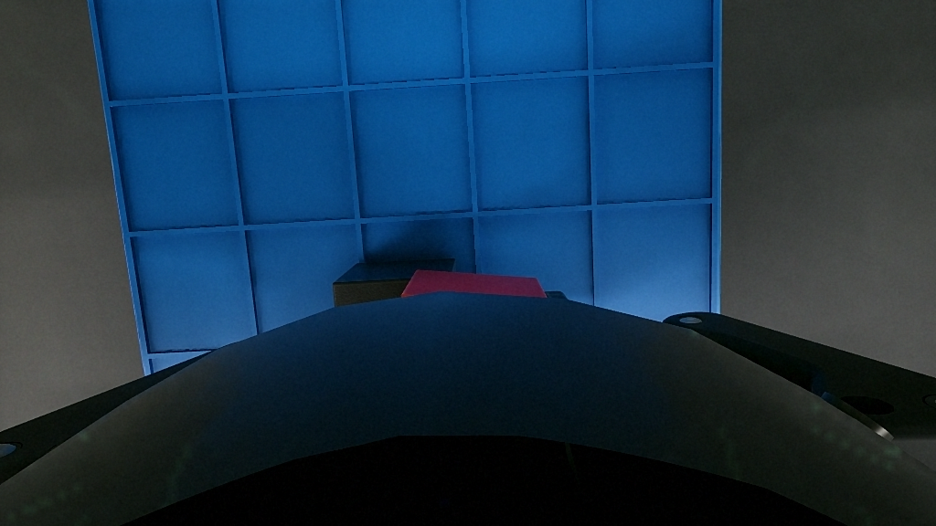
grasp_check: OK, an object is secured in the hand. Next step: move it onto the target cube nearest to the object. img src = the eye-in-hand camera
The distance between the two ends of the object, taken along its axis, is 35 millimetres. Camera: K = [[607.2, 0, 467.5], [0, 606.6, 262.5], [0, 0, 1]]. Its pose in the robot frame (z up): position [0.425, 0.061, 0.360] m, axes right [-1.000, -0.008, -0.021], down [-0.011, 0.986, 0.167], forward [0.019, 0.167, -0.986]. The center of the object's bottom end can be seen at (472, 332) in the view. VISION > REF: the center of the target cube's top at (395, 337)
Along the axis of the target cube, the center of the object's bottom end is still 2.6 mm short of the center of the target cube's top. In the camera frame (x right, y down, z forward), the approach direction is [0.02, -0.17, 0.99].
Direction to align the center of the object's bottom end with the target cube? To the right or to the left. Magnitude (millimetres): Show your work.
Leading end at (472, 332), target cube at (395, 337)
Gap along the axis ≈ 2.6 mm
Pushed straight on, it lands at (472, 329)
Its miss has a component of 72.7 px to the right
Scale that way ≈ 3.37 px/mm
Offset = 72.7 / 3.37 = 21.6 mm
=> Left, 21.6 mm

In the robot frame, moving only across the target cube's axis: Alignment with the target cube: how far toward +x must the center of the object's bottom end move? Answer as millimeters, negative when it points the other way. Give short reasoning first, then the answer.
Move to the right ≈ -21.6 mm, along [-0.97, 0.25, 0.00]
Move further from the camera ≈ 8.4 mm, along [0.25, 0.97, 0.00]
x: -21.6 × -0.97 + 8.4 × 0.25 = 23.1 mm
=> 23.1

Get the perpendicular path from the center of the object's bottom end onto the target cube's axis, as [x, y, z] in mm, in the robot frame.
[23.0, 2.7, 0.0]

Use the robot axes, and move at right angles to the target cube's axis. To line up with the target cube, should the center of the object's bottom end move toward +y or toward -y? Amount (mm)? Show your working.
Move to the right ≈ -21.6 mm, along [-0.97, 0.25, 0.00]
Move further from the camera ≈ 8.4 mm, along [0.25, 0.97, 0.00]
y: -21.6 × 0.25 + 8.4 × 0.97 = 2.7 mm
=> +y, 2.7 mm

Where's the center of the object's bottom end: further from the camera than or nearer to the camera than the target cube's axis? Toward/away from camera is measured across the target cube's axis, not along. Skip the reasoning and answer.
Nearer

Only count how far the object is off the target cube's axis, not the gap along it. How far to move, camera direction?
8.4 mm away from the camera.

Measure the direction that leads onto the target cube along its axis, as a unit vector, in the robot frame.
[0.00, 0.00, -1.00]

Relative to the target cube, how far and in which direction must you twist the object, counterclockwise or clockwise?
Twist it 7° counterclockwise.

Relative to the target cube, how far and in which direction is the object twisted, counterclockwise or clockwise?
It's twisted 7° clockwise.

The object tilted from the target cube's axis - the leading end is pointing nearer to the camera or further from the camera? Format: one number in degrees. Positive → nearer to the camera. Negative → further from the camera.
-1
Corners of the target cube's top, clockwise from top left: (331, 282), (450, 276), (458, 391), (341, 396)
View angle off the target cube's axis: 18 degrees
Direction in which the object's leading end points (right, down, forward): [0.02, -0.15, 0.99]
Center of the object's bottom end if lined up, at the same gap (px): (394, 340)
